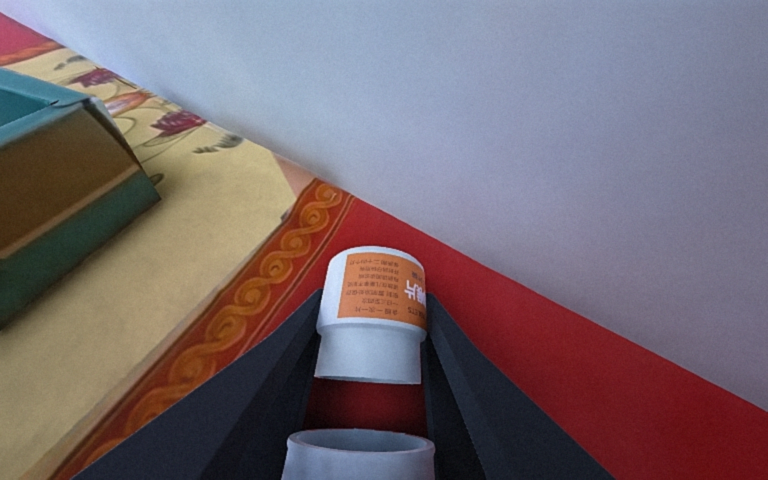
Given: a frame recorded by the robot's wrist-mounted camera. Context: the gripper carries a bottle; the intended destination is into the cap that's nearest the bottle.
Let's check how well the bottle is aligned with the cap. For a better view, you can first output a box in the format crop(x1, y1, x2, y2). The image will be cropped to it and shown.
crop(210, 210, 480, 480)
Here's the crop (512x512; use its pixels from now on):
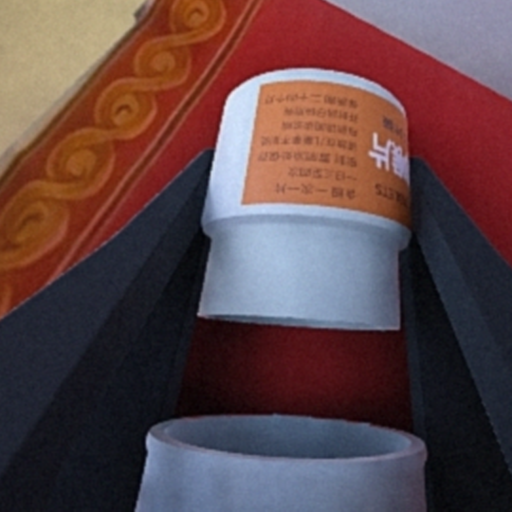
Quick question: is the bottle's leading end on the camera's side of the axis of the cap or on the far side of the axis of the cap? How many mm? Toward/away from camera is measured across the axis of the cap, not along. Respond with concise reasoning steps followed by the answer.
Leading end at [299, 323], cap at [289, 432]
Gap along the axis ≈ 14.9 mm
Pushed straight in, it lands at [291, 430]
Its miss has a component of 2.3 px away from the camera
Scale that way ≈ 1.02 px/mm
Offset = 2.3 / 1.02 = 2.3 mm
=> Far side, 2.3 mm
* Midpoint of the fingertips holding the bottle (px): [311, 173]
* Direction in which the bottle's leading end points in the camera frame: [-0.05, 0.84, -0.55]
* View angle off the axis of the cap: 83 deg
